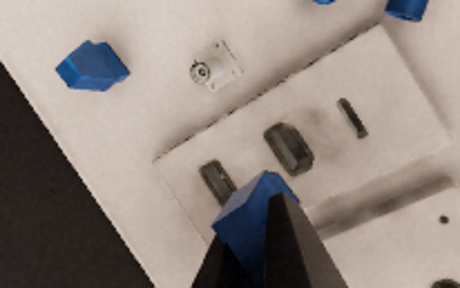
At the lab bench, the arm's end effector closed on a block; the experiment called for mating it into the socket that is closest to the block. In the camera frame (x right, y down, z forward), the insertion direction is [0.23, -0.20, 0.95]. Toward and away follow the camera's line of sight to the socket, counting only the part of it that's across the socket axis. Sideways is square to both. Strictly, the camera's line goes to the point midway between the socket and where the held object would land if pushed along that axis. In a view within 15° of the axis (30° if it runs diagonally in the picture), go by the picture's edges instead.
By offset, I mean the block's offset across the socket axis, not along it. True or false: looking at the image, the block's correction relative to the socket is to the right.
False
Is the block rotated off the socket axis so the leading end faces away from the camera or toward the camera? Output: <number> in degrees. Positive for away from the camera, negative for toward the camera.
+1
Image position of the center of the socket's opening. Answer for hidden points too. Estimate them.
(290, 148)
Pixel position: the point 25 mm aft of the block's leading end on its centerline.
(254, 247)
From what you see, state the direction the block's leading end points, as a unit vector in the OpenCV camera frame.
[0.24, -0.18, 0.95]
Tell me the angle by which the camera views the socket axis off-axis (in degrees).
26°
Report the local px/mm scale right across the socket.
2.5
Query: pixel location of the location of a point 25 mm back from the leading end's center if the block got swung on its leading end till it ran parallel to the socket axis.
(255, 250)
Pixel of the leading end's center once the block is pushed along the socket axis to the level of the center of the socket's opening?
(296, 152)
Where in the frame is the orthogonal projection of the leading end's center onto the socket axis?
(271, 189)
